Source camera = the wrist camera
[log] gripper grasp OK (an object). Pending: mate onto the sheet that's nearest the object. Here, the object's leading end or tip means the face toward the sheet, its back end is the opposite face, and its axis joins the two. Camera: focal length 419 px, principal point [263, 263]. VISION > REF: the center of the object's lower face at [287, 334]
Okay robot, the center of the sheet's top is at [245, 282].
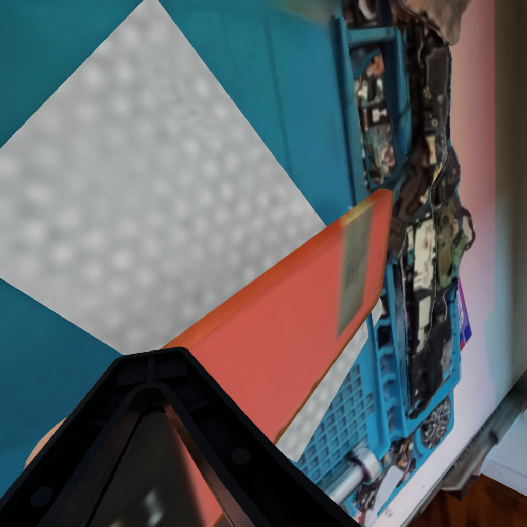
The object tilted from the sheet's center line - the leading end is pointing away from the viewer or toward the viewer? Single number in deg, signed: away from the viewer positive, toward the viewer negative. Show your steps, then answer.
If it were straight, the object would be seen about 47° from end-on
It's seen about 67° from end-on
Its back end leans 67 - 47 = 20° away from the viewer, so its leading end points toward the viewer
Answer: -20
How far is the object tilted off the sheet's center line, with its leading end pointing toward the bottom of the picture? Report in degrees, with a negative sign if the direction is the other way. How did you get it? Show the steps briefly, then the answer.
Leading end at [287, 334]
10 mm back along its center line: [314, 345]
If it were straight, that would be at [309, 342]
The difference has a component of 1.0 px toward the bottom of the picture
At about 3.17 px/mm, that's 1.0 / 3.17 = 0.3 mm
Its back end leans asin(0.3 / 10) = 2° that way, so its leading end points toward the top of the picture
Answer: -2
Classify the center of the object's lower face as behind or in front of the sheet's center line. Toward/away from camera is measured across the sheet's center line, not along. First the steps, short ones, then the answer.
Leading end at [287, 334], sheet at [245, 282]
Gap along the axis ≈ 31.0 mm
Pushed straight on, it lands at [233, 311]
Its miss has a component of 1.7 px toward the viewer
Scale that way ≈ 1.98 px/mm
Offset = 1.7 / 1.98 = 0.9 mm
Answer: in front
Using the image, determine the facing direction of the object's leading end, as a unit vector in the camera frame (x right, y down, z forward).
[-0.82, -0.28, 0.49]
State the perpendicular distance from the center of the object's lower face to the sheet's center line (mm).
12.4 mm
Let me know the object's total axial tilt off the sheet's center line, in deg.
19 degrees
